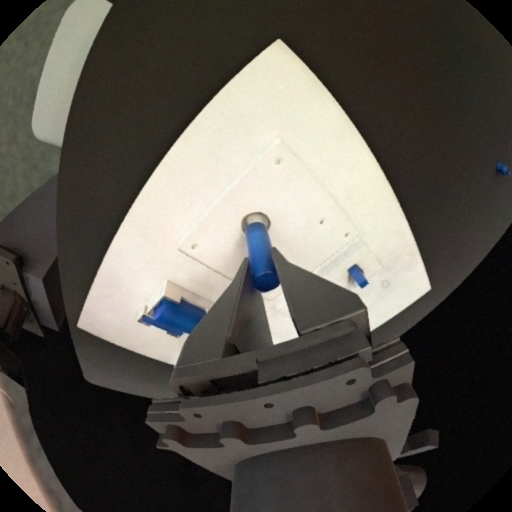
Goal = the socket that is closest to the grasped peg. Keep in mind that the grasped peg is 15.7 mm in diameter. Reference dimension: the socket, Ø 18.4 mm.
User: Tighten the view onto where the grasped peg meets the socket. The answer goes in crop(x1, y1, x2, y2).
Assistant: crop(210, 190, 320, 300)
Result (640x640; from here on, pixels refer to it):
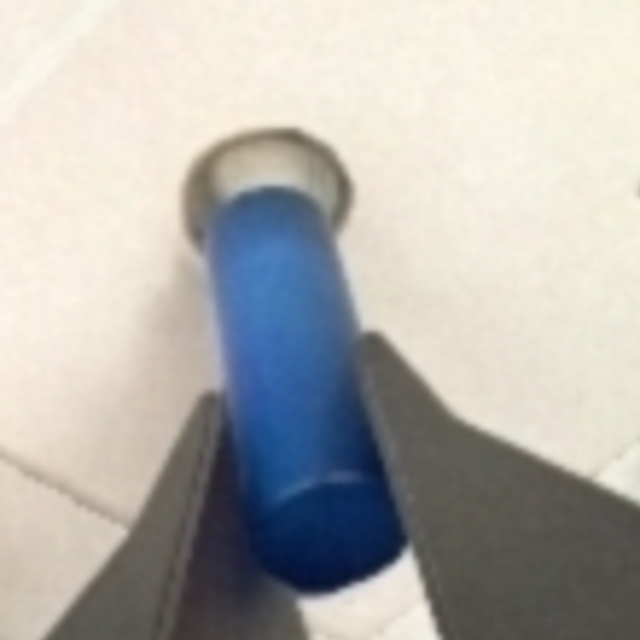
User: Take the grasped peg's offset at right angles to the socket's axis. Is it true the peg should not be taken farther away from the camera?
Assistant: No
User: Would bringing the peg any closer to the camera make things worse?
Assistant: Yes
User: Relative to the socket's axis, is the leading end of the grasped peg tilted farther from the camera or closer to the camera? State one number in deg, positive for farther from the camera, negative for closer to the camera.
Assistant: 0
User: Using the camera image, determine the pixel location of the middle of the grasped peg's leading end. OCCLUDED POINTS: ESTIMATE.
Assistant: (268, 239)
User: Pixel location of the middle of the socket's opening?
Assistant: (264, 202)
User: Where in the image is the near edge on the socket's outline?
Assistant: (251, 141)
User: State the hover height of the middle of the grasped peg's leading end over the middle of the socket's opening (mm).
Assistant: 10.6 mm
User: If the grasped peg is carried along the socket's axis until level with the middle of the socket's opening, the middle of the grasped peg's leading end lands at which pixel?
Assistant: (258, 192)
